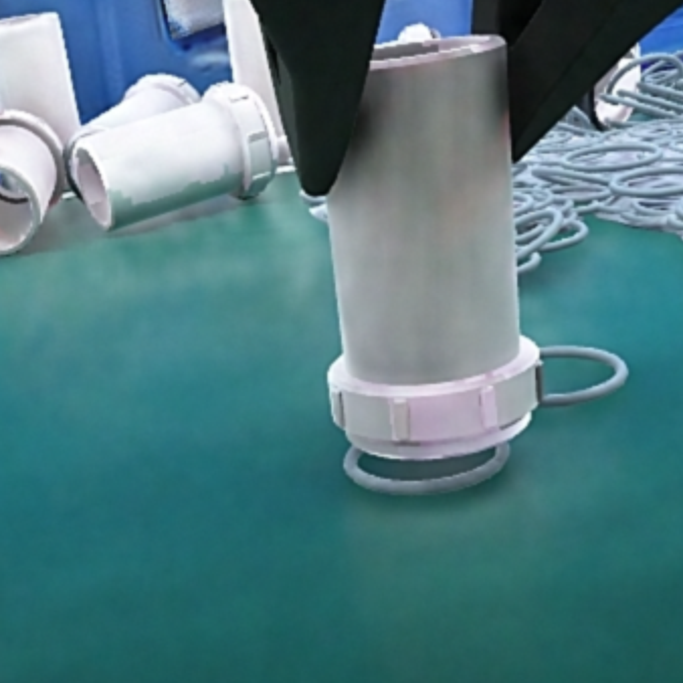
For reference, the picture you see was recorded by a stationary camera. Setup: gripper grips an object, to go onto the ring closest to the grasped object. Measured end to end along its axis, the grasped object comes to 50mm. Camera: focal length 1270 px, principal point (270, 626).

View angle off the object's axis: 70°
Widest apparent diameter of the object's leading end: 185 px
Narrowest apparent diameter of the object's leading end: 63 px
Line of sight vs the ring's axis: 67°
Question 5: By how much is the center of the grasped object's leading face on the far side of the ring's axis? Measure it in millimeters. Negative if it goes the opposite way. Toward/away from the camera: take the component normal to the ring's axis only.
0.5
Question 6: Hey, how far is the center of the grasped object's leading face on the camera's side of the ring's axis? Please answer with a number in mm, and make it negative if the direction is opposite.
-0.5
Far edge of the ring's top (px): (423, 418)
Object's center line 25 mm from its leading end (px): (423, 252)
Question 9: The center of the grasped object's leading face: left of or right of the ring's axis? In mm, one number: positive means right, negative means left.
2.0
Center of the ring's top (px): (425, 449)
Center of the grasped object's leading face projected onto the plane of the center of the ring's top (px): (439, 447)
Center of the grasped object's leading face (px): (437, 427)
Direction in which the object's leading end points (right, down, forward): [0.14, 0.87, 0.47]
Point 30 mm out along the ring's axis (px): (409, 243)
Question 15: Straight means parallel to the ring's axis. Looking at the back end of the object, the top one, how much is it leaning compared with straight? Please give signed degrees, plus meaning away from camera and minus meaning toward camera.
+2°
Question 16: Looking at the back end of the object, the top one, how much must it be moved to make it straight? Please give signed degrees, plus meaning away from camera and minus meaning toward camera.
-2°
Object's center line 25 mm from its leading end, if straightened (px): (425, 254)
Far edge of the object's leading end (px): (435, 397)
